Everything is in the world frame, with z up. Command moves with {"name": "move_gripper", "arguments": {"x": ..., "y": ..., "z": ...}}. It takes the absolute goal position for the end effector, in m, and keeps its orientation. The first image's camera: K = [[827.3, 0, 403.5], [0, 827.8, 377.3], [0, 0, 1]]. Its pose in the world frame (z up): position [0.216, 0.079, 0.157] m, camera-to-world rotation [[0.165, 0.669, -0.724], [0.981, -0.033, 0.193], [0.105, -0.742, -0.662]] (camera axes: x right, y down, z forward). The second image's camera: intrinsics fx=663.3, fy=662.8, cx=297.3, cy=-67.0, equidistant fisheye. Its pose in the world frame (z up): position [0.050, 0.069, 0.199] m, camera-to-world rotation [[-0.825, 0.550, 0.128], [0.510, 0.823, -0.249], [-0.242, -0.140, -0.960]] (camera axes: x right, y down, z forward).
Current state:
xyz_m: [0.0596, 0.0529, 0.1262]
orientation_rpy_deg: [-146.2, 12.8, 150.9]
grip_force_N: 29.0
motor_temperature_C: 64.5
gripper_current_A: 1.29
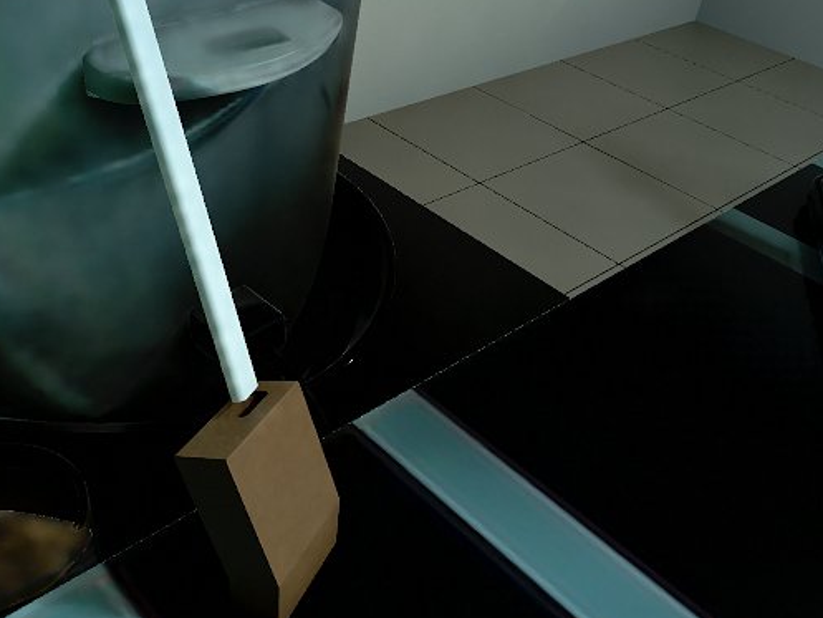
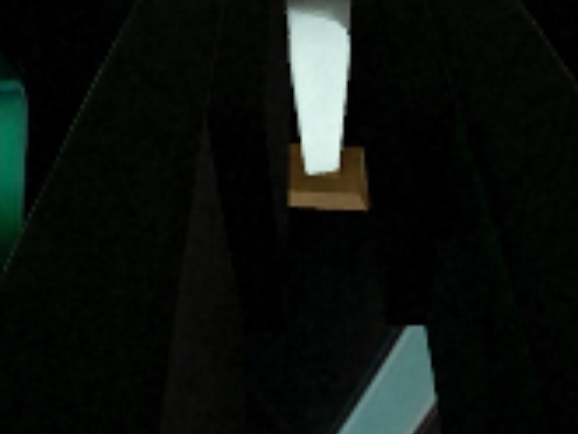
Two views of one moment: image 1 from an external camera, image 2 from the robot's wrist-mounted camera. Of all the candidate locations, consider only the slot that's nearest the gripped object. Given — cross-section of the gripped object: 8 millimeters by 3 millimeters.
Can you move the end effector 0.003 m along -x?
{"name": "move_gripper", "arguments": {"x": 0.0566, "y": 0.0529, "z": 0.1262}}
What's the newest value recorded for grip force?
29.0 N
